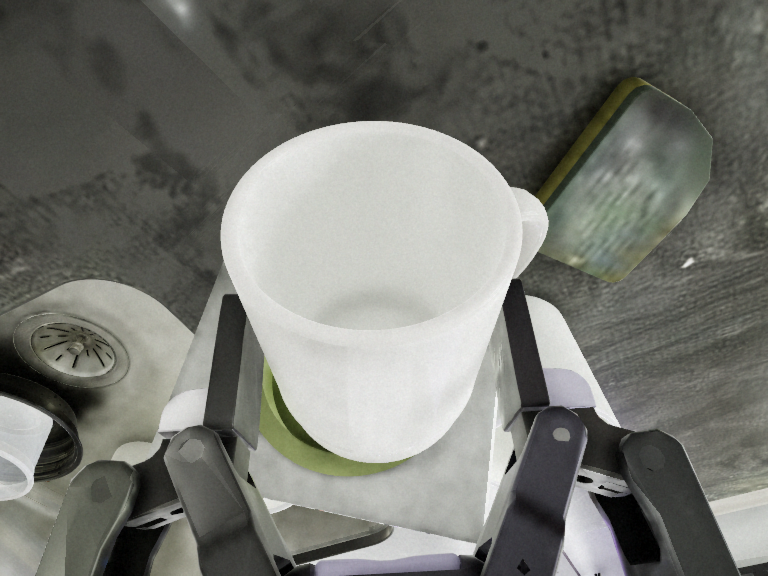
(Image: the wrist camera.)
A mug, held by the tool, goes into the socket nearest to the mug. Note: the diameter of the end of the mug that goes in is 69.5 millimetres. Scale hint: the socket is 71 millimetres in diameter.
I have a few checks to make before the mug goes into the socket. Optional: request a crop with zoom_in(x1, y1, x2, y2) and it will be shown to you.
zoom_in(150, 90, 570, 510)
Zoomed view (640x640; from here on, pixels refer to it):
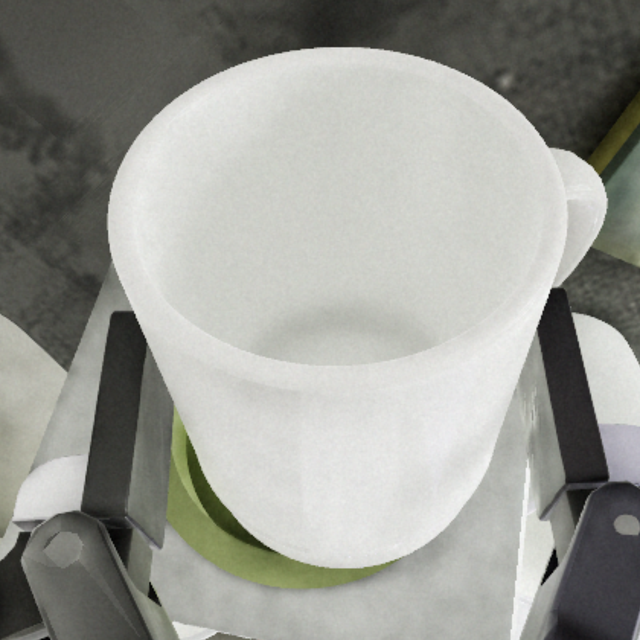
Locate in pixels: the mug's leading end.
(346, 432)
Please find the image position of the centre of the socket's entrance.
(307, 410)
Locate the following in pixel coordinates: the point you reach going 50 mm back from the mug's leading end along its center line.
(342, 319)
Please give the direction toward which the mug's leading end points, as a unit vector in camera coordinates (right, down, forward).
[0.00, 0.58, 0.82]
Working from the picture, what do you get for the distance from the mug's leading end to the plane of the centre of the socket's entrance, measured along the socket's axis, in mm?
5.3 mm
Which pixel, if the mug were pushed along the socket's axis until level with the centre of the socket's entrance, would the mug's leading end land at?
(346, 438)
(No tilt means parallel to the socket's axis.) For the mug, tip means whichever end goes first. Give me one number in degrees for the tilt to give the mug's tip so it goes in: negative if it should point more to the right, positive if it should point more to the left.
-2°
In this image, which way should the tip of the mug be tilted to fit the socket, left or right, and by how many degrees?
Right, 2 degrees
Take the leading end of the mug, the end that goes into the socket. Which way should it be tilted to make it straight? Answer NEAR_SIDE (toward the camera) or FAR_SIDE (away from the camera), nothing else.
FAR_SIDE
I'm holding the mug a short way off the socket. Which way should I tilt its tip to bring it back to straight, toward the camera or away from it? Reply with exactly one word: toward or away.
away
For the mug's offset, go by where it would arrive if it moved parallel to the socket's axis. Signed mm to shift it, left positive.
8.5 mm
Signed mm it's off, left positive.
-8.5 mm
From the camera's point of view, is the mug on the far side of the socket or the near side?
The near side
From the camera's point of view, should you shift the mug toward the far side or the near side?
The far side
